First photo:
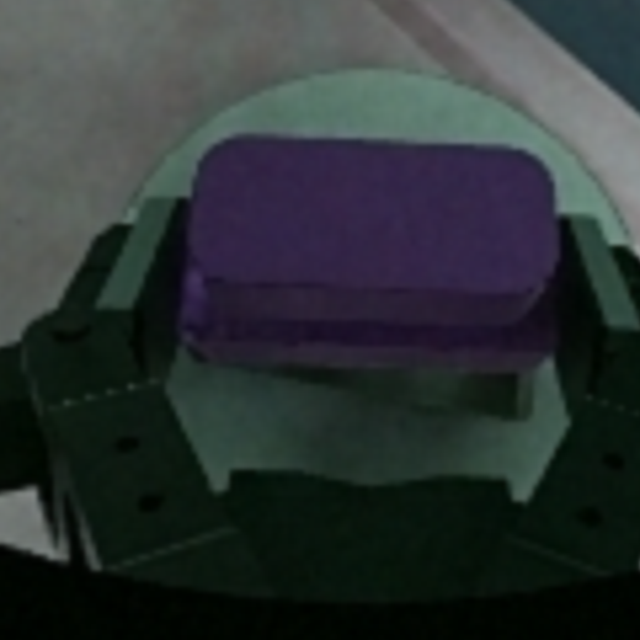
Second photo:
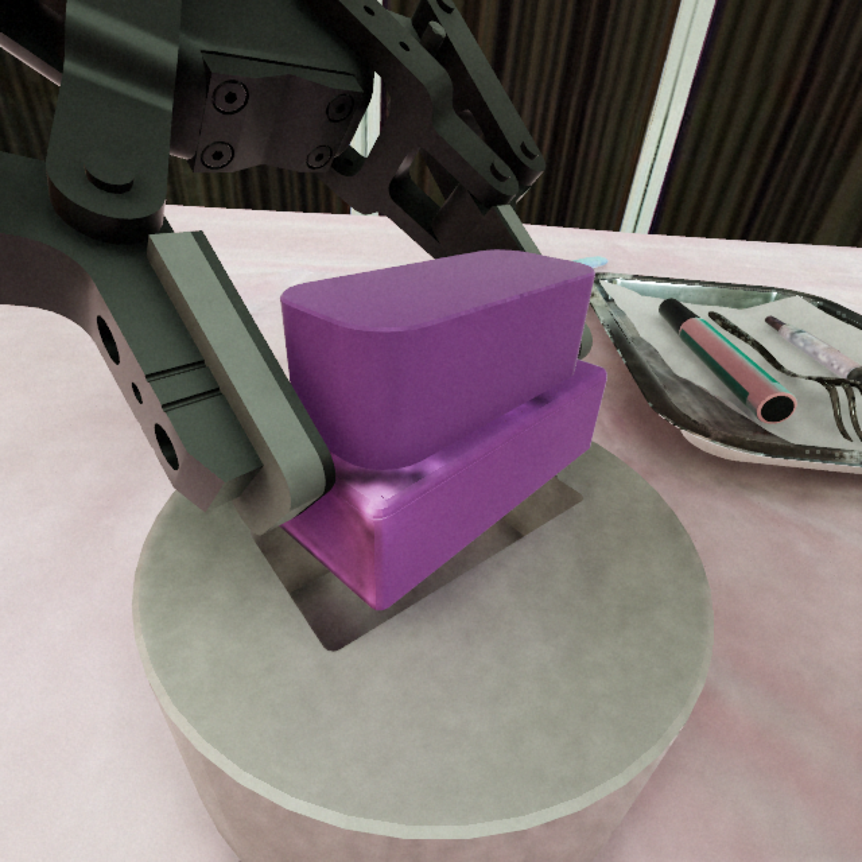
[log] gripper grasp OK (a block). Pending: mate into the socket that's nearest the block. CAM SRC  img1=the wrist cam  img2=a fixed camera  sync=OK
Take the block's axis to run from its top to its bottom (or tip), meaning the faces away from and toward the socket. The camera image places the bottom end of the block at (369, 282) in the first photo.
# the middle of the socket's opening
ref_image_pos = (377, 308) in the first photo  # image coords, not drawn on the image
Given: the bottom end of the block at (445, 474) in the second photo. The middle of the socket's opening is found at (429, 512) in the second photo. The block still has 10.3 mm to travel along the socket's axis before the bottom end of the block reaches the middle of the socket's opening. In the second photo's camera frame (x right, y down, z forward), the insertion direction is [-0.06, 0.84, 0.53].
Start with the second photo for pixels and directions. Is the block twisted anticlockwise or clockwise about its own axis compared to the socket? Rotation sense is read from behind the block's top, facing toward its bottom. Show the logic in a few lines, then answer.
Across its bottom, its midline runs from (391, 443) to (511, 511)
Matched to the socket, that would run from (399, 439) to (502, 516)
So it's rolled about 8° anticlockwise
Answer: anticlockwise

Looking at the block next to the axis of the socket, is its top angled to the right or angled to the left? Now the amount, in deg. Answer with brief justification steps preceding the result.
Bottom at (445, 474)
30 mm back along its center line: (456, 327)
If it were straight, that would be at (459, 329)
The difference has a component of 3.6 px to the left
At about 6.03 px/mm, that's 3.6 / 6.03 = 0.6 mm
Its top leans asin(0.6 / 30) = 1° that way, so its bottom points to the right
Answer: left, 1 degree

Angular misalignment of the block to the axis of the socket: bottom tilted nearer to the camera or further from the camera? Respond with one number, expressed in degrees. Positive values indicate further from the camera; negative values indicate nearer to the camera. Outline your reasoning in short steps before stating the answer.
Bottom at (445, 474)
30 mm back along its center line: (456, 327)
If it were straight, that would be at (459, 329)
The difference has a component of 1.5 px further from the camera
At about 2.11 px/mm, that's 1.5 / 2.11 = 0.7 mm
Its top leans asin(0.7 / 30) = 1° that way, so its bottom points nearer to the camera
Answer: -1
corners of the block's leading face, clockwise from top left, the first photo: (207, 196), (535, 210), (540, 373), (188, 361)
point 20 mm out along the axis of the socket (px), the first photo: (381, 276)
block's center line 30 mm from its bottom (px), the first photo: (374, 229)
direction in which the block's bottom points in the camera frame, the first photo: [-0.07, 0.43, 0.90]
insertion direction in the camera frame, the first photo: [-0.07, 0.46, 0.89]
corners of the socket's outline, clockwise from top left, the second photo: (247, 529), (485, 432), (586, 497), (329, 656)
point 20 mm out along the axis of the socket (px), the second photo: (435, 432)
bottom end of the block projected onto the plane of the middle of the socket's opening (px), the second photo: (442, 513)
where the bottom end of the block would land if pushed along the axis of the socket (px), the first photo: (367, 299)

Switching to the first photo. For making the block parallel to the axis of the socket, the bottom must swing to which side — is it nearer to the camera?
yes

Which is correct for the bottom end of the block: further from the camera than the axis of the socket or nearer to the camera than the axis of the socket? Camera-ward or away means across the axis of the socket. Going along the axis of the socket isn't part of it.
further
